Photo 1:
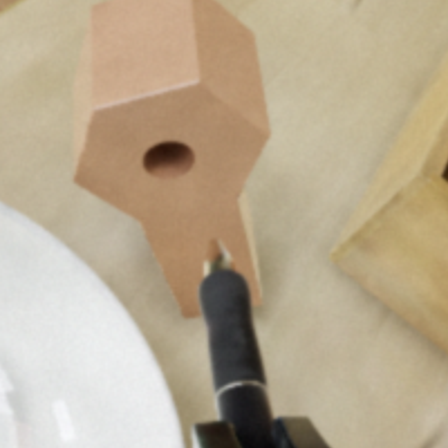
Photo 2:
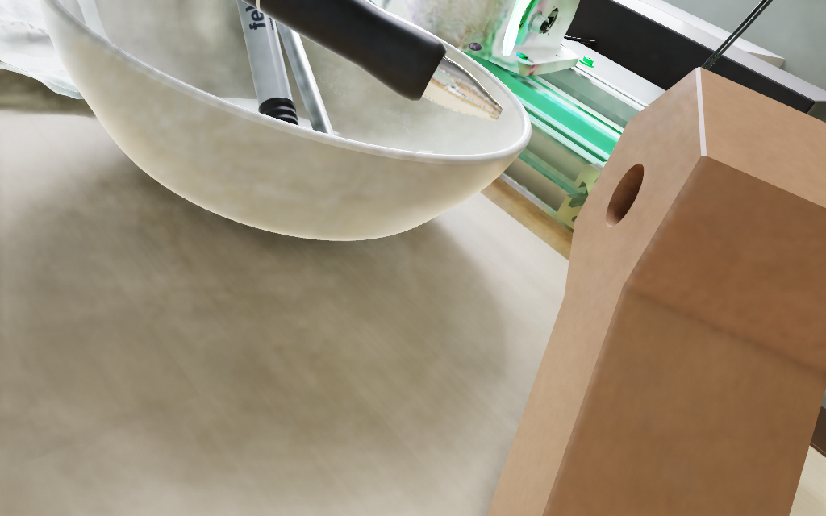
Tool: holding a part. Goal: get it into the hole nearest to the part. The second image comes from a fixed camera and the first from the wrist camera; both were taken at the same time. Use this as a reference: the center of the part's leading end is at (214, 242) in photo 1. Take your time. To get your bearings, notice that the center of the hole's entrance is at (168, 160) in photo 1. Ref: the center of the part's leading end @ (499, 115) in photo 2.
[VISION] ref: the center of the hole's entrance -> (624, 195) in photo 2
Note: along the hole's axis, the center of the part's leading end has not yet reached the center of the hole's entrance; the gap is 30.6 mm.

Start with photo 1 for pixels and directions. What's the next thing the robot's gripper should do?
Tilt the part's rear end 2.5 degrees left and 6.5 degrees farther from the camera, pivoting on its leading end. Move the part 9.7 mm left and 2.1 mm farther from the camera. Then guide it straight in.
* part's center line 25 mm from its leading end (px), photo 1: (228, 320)
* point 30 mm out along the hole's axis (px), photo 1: (175, 249)
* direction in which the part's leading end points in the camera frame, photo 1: [-0.03, -0.79, 0.61]
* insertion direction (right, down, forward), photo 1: [-0.01, -0.86, 0.51]
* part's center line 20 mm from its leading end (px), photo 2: (404, 59)
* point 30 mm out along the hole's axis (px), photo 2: (488, 137)
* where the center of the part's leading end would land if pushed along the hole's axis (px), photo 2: (649, 180)
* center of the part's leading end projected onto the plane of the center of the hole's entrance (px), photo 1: (205, 150)
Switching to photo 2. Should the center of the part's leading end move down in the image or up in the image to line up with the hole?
down
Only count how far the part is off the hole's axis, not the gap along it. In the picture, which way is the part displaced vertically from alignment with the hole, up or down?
Up
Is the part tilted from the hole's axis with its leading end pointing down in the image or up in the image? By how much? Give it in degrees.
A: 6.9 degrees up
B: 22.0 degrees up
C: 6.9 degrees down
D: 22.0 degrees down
C
